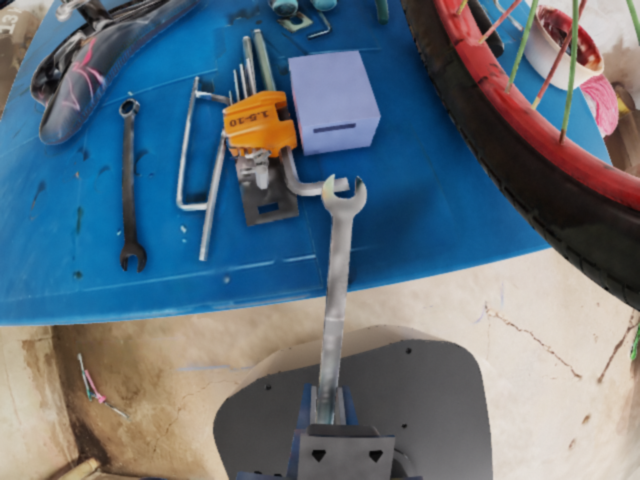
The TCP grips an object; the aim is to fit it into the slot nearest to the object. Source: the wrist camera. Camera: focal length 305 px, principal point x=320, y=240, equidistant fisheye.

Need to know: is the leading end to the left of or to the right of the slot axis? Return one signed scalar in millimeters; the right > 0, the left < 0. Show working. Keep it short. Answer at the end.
Leading end at x=345, y=175, slot at x=334, y=128
Gap along the axis ≈ 36.4 mm
Pushed straight in, it lands at x=333, y=126
Its miss has a component of 0.3 px to the left
Scale that way ≈ 1.49 px/mm
Offset = 0.3 / 1.49 = 0.2 mm
So: -0.2
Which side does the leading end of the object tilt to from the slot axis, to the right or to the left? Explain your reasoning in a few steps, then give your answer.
Leading end at x=345, y=175
50 mm back along its center line: x=339, y=255
If it were straight, that would be at x=362, y=254
The difference has a component of 22.6 px to the left
At about 1.67 px/mm, that's 22.6 / 1.67 = 13.5 mm
Its rear end leans asin(13.5 / 50) = 16° that way, so its leading end points to the right
So: right
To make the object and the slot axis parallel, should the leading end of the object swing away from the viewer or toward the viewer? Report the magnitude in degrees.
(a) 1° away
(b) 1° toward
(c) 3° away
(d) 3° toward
c
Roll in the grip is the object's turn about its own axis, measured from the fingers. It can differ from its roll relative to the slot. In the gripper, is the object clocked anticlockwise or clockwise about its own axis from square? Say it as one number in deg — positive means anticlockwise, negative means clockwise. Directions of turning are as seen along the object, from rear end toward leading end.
-1
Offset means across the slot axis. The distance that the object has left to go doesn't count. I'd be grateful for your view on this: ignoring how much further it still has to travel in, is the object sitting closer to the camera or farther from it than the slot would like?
closer
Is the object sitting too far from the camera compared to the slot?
No
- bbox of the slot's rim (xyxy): [312, 123, 356, 133]
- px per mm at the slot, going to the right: 1.5
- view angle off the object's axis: 73°
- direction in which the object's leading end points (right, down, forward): [0.08, -0.99, 0.08]
